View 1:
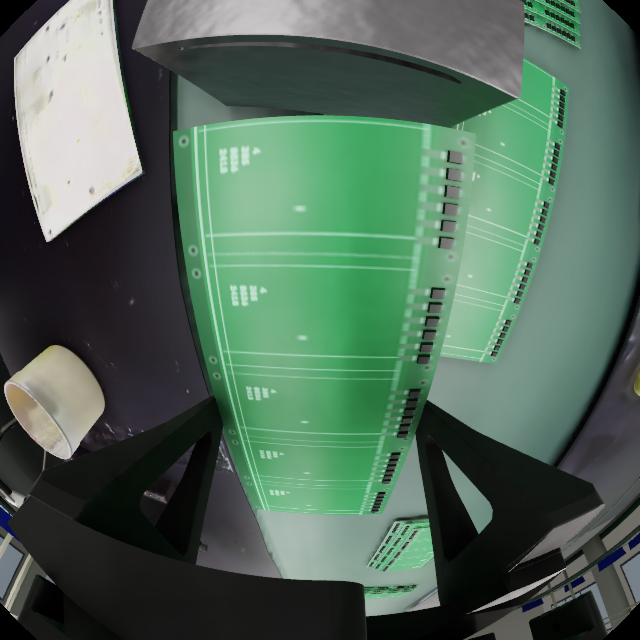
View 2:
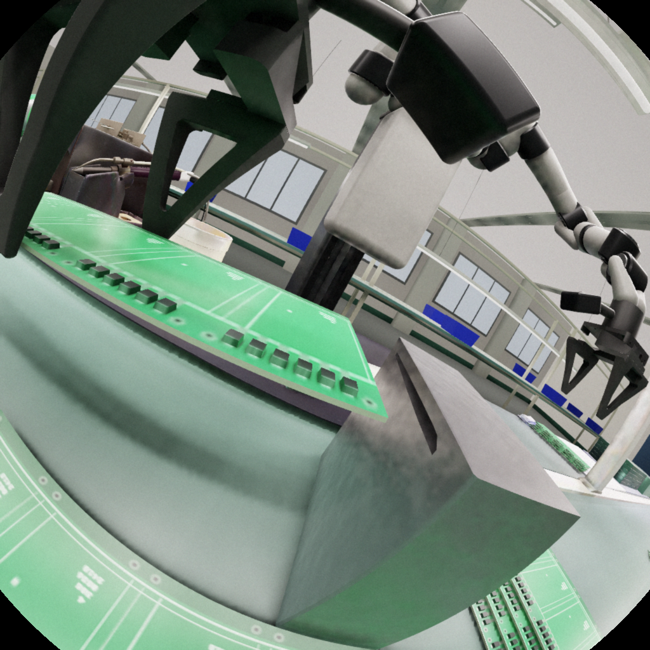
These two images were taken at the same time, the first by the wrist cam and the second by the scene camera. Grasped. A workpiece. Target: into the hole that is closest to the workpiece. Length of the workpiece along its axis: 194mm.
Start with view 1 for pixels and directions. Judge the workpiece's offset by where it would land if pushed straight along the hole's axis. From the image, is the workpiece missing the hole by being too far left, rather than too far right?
No
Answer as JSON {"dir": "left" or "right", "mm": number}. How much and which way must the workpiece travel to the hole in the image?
{"dir": "left", "mm": 5}
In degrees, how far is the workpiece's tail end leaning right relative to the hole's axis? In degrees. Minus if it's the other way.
9.7
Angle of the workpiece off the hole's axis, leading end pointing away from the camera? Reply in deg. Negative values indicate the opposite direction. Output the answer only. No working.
-2.8
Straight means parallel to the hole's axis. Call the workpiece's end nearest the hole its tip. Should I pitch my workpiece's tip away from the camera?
Yes.
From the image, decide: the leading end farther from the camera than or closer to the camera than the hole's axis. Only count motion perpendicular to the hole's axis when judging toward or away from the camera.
closer
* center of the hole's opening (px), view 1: (315, 47)
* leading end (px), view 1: (321, 116)
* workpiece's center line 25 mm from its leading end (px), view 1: (320, 210)
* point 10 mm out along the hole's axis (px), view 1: (308, 77)
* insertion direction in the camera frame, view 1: [0.17, -0.89, -0.43]
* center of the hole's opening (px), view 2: (408, 385)
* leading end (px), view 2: (359, 348)
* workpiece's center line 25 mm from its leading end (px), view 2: (284, 315)
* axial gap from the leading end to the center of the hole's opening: 22 mm
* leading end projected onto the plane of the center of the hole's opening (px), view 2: (418, 381)
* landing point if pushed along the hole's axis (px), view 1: (337, 43)
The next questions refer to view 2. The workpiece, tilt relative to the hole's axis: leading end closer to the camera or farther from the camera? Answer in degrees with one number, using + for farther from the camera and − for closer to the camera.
8.2
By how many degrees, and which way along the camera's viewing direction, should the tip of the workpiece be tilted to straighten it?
8.2° toward the camera
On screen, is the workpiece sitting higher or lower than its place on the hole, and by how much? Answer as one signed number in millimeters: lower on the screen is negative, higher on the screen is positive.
+3 mm
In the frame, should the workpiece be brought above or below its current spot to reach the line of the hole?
Below
